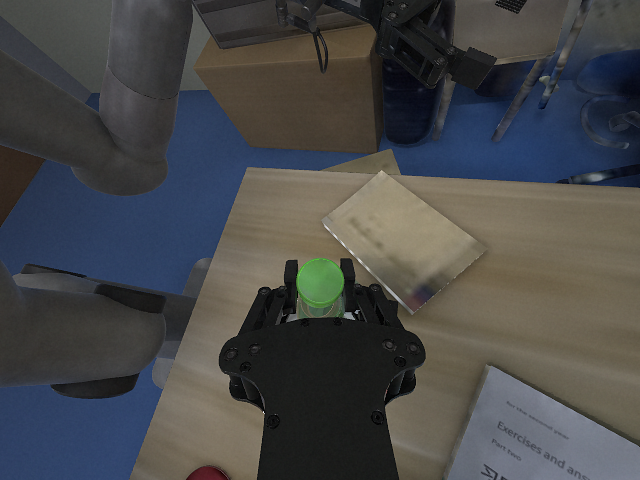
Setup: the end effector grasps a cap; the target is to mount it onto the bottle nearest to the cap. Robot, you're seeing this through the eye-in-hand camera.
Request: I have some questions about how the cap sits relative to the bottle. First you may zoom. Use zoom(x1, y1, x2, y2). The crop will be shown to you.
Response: zoom(280, 240, 390, 350)
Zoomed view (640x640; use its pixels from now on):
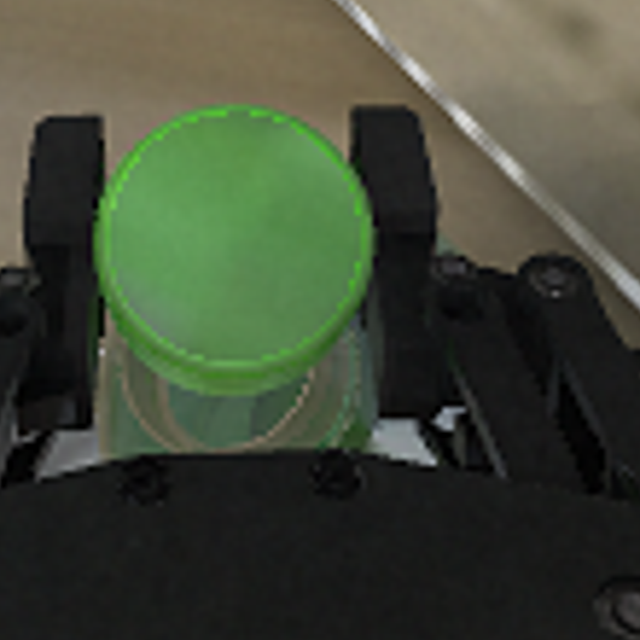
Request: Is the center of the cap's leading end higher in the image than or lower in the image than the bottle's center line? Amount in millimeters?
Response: 9.3 mm higher
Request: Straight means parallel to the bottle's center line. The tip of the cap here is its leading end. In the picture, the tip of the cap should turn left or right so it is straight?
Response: right
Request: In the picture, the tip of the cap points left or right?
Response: left
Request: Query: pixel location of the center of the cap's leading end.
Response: (231, 262)
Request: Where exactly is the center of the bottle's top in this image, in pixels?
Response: (219, 351)
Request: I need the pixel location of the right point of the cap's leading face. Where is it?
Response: (361, 262)
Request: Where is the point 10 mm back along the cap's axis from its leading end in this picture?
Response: (231, 246)
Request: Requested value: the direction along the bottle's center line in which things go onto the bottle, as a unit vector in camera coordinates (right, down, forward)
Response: [0.25, 0.35, 0.90]
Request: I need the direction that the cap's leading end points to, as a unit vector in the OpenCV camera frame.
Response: [0.00, 0.35, 0.94]
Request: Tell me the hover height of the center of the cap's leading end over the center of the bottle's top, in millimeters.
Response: 4.7
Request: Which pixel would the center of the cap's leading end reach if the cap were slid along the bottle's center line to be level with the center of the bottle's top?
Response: (241, 270)
